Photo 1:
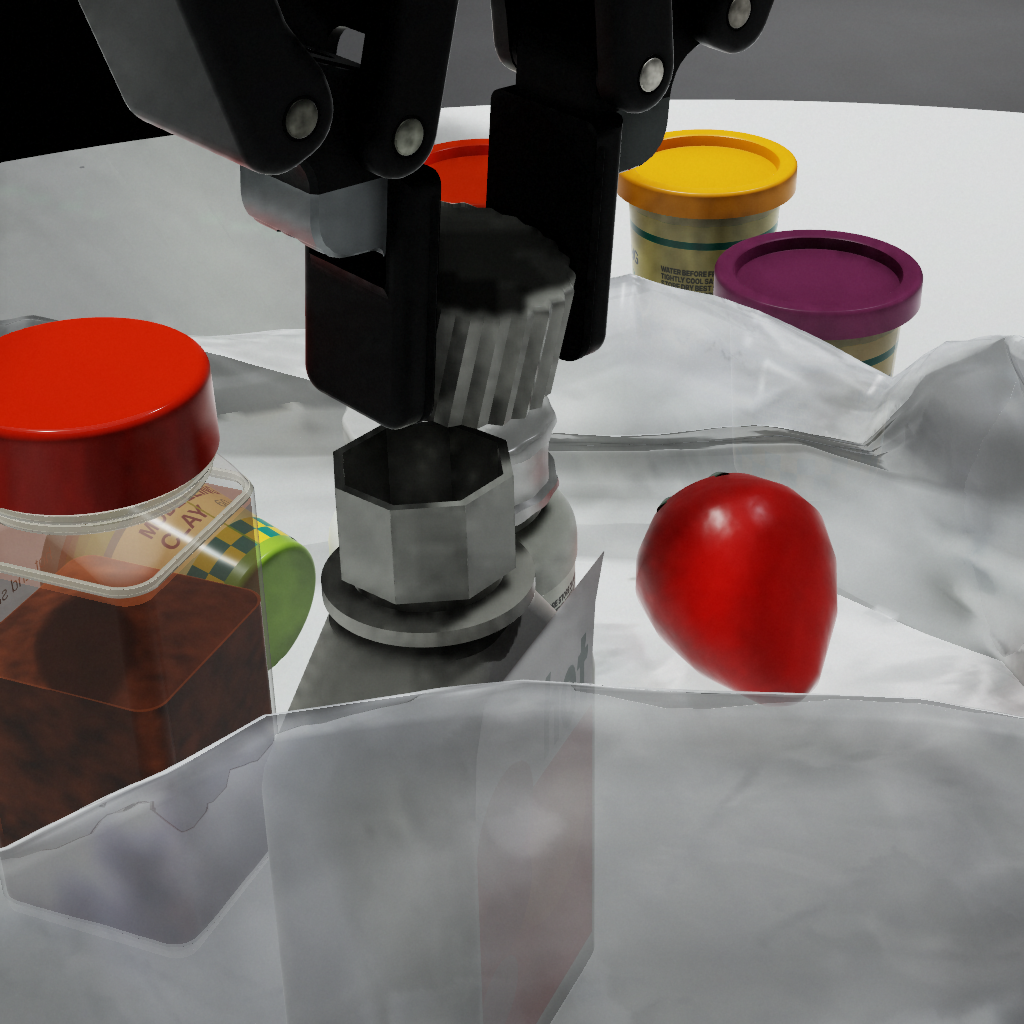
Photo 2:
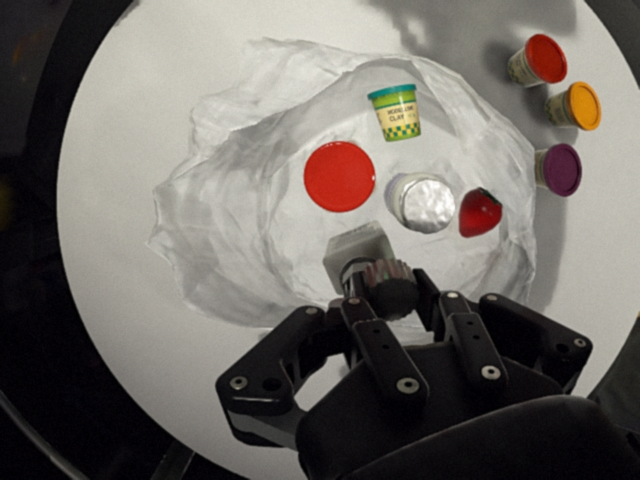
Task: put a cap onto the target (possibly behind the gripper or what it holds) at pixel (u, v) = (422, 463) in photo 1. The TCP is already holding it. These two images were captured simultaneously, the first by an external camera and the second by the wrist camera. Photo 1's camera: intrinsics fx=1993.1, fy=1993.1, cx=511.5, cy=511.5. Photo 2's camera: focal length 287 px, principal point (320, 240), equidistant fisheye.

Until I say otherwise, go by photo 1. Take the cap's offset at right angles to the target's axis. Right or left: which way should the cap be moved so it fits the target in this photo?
left
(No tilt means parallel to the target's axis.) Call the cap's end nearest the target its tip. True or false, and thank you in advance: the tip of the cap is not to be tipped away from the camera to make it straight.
True
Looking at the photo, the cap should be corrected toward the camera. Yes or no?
Yes
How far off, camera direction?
15.6 mm too far from the camera.
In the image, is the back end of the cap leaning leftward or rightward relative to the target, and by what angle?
Rightward, 12°
